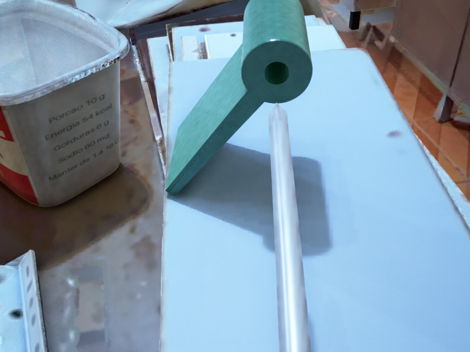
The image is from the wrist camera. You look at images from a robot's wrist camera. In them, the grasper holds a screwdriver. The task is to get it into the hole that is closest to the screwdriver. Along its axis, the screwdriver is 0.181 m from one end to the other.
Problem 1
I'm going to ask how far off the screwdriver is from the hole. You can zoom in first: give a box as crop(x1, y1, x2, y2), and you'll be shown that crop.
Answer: crop(190, 0, 360, 170)
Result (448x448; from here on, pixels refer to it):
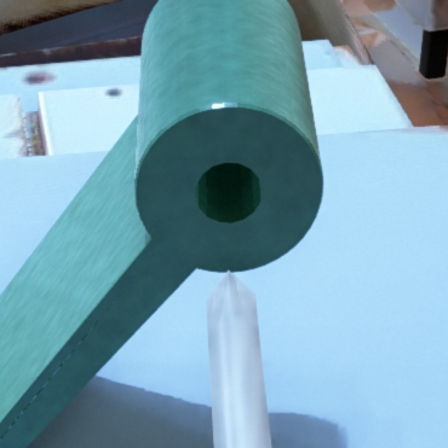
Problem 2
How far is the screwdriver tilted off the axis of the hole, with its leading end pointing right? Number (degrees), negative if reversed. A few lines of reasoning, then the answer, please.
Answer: Leading end at (228, 273)
20 mm back along its center line: (236, 382)
If it were straight, that would be at (234, 390)
The difference has a component of 2.6 px right
At about 11.12 px/mm, that's 2.6 / 11.12 = 0.2 mm
Its rear end leans asin(0.2 / 20) = 1° that way, so its leading end points left
=> -1
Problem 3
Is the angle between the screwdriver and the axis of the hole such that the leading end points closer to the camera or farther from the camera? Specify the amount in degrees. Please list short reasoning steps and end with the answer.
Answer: Leading end at (228, 273)
20 mm back along its center line: (236, 382)
If it were straight, that would be at (234, 390)
The difference has a component of 7.7 px closer to the camera
At about 8.94 px/mm, that's 7.7 / 8.94 = 0.9 mm
Its rear end leans asin(0.9 / 20) = 3° that way, so its leading end points farther from the camera
=> 3° farther
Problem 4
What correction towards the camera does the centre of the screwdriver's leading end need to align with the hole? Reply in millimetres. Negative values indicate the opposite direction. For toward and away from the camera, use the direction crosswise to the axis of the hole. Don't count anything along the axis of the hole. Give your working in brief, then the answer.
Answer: Leading end at (228, 273), hole at (228, 193)
Gap along the axis ≈ 22.6 mm
Pushed straight in, it lands at (223, 168)
Its miss has a component of 25.2 px closer to the camera
Scale that way ≈ 7.86 px/mm
Offset = 25.2 / 7.86 = 3.2 mm
=> -3.2
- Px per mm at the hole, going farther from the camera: 7.8
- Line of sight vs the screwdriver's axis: 29°
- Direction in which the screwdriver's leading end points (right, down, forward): [0.03, -0.60, 0.80]
